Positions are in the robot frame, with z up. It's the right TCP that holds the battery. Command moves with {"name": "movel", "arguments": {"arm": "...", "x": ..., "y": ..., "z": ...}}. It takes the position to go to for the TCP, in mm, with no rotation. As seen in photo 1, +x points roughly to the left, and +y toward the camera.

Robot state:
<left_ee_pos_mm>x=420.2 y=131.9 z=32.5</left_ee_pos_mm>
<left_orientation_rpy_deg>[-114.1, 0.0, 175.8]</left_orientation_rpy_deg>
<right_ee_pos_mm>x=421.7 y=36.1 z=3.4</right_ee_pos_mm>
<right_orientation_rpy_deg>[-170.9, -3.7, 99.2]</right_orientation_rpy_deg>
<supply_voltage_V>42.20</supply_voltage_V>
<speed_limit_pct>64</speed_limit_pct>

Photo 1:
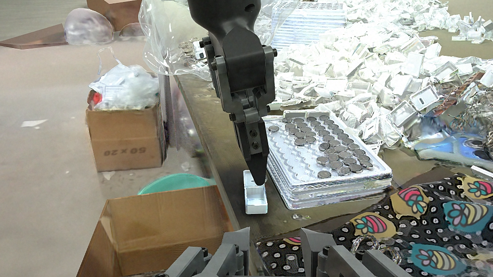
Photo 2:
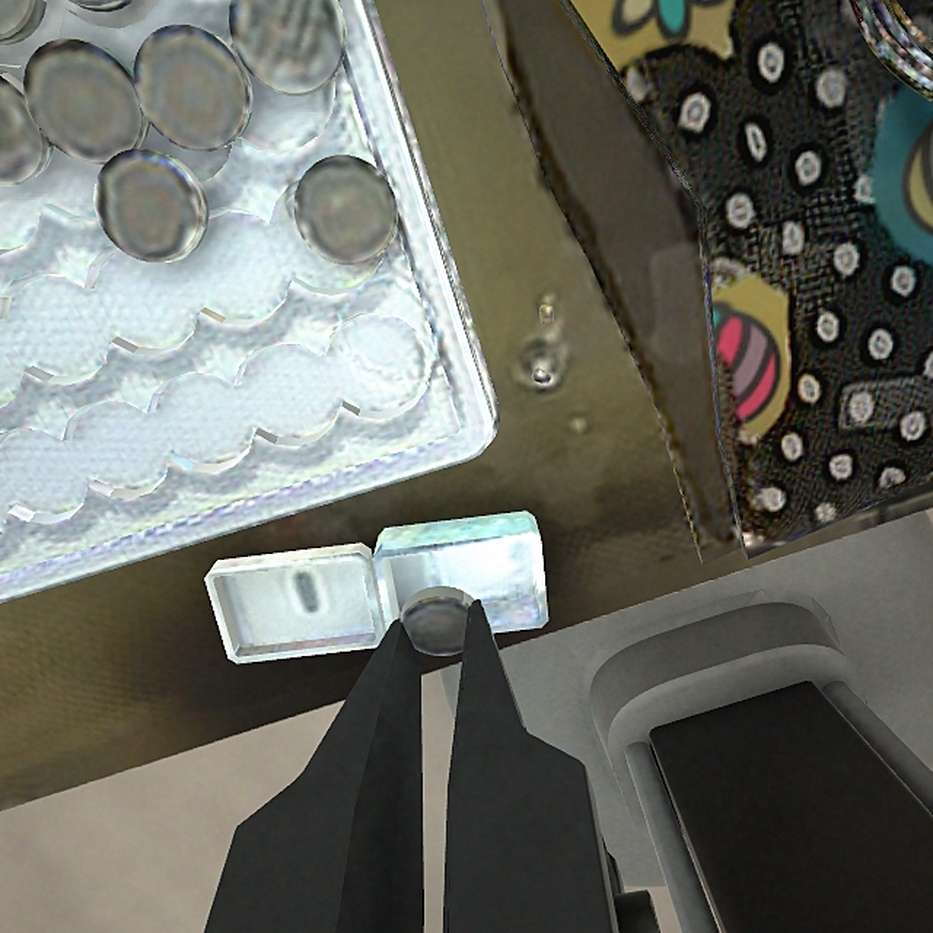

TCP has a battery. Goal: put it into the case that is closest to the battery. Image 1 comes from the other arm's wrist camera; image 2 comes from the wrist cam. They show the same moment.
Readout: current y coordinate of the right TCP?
36.1
